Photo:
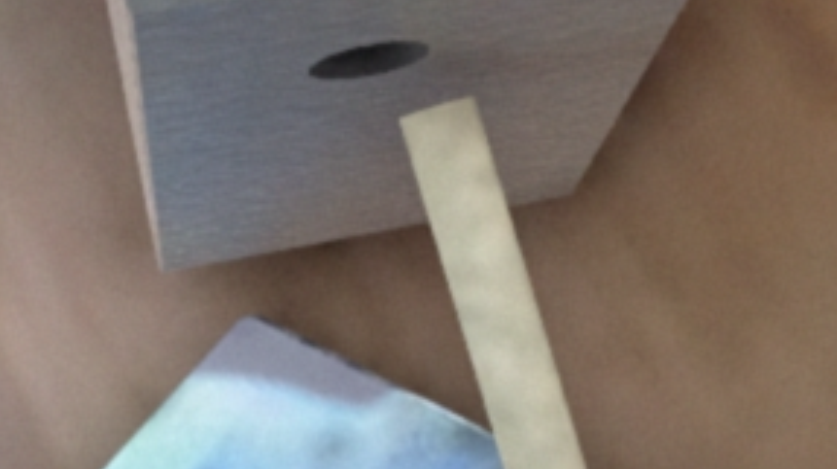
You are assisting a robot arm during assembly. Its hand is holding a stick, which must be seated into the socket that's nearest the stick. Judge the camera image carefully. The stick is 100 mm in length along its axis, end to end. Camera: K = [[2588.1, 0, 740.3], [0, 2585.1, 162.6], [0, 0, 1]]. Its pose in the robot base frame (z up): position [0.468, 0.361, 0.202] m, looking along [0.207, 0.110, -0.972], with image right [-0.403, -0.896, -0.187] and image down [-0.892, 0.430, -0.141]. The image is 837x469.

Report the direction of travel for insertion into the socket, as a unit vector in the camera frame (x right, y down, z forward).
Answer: [-0.23, -0.96, 0.18]
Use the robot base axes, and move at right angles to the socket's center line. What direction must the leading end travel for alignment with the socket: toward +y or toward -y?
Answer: +y
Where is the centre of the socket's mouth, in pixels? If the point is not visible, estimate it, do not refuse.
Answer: (369, 60)
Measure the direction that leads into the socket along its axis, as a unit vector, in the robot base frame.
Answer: [0.98, -0.19, 0.00]
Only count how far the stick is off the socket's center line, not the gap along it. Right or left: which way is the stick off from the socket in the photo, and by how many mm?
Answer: Right, 3 mm
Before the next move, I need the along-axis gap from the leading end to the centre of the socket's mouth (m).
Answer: 0.002 m
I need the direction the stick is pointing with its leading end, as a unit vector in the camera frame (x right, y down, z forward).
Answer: [-0.29, -0.96, 0.00]
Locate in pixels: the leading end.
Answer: (436, 107)
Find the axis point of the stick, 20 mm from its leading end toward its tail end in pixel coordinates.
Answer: (531, 420)
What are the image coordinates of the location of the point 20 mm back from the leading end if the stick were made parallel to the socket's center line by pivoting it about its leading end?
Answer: (505, 426)
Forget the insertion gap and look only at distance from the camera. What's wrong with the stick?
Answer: Too far from the camera.
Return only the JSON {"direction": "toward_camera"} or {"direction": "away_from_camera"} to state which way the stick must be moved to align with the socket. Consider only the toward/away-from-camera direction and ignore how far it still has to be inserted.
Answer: {"direction": "toward_camera"}
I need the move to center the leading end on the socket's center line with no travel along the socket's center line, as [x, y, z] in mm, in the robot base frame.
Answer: [0.3, 1.8, 5.9]
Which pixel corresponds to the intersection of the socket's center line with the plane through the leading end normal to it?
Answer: (377, 99)
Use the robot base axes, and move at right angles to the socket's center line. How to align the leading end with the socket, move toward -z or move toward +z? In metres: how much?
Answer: +z, 0.006 m
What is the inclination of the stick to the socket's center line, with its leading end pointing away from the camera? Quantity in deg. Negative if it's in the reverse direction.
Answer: -10
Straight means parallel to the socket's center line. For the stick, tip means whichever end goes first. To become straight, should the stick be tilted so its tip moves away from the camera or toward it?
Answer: It should be tilted so its tip moves away from the camera.
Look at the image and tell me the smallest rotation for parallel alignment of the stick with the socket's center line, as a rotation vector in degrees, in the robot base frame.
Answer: [2, 11, -2]
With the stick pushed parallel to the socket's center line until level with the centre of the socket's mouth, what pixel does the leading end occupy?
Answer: (428, 70)
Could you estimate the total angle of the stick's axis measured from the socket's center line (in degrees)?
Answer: 11 degrees
